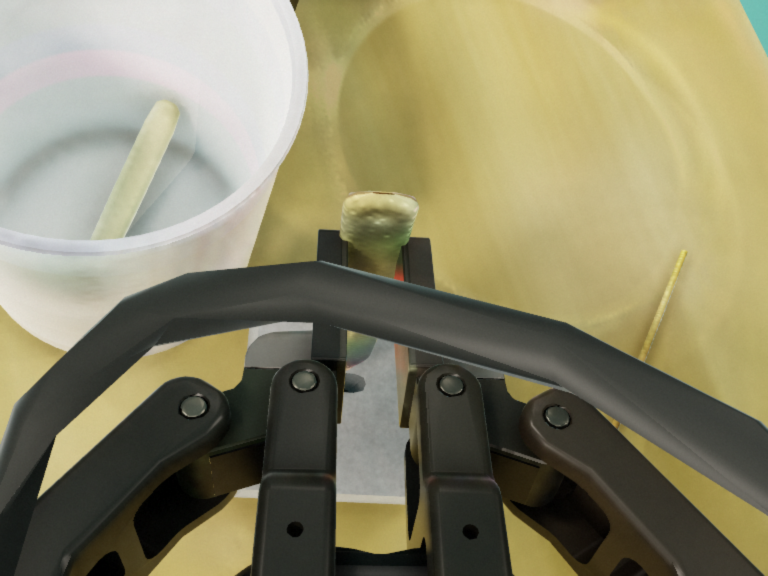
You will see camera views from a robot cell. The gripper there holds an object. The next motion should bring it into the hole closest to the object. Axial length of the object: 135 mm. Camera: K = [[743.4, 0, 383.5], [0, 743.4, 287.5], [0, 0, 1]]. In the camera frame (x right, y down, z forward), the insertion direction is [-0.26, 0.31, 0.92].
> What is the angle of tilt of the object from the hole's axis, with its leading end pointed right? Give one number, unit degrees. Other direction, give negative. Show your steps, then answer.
Leading end at (346, 370)
50 mm back along its center line: (355, 327)
If it were straight, that would be at (381, 335)
The difference has a component of 25.0 px left
At about 3.24 px/mm, that's 25.0 / 3.24 = 7.7 mm
Its rear end leans asin(7.7 / 50) = 9° that way, so its leading end points right
Final answer: 9
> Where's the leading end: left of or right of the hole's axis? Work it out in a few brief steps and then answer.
Leading end at (346, 370), hole at (341, 382)
Gap along the axis ≈ 4.5 mm
Pushed straight in, it lands at (343, 373)
Its miss has a component of 1.6 px right
Scale that way ≈ 2.67 px/mm
Offset = 1.6 / 2.67 = 0.6 mm
Final answer: right
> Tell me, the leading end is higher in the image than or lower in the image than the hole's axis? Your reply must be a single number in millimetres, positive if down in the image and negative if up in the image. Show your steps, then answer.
Leading end at (346, 370), hole at (341, 382)
Gap along the axis ≈ 4.5 mm
Pushed straight in, it lands at (343, 373)
Its miss has a component of 9.4 px up in the image
Scale that way ≈ 2.69 px/mm
Offset = 9.4 / 2.69 = 3.5 mm
Final answer: -3.5
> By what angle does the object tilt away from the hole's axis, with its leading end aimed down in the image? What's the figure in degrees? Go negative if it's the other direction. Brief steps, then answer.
Leading end at (346, 370)
50 mm back along its center line: (355, 327)
If it were straight, that would be at (381, 335)
The difference has a component of 6.9 px up in the image
At about 3.22 px/mm, that's 6.9 / 3.22 = 2.1 mm
Its rear end leans asin(2.1 / 50) = 2° that way, so its leading end points down in the image
Final answer: 2
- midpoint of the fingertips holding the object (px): (370, 265)
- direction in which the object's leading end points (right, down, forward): [-0.11, 0.36, 0.93]
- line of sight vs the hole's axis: 16°
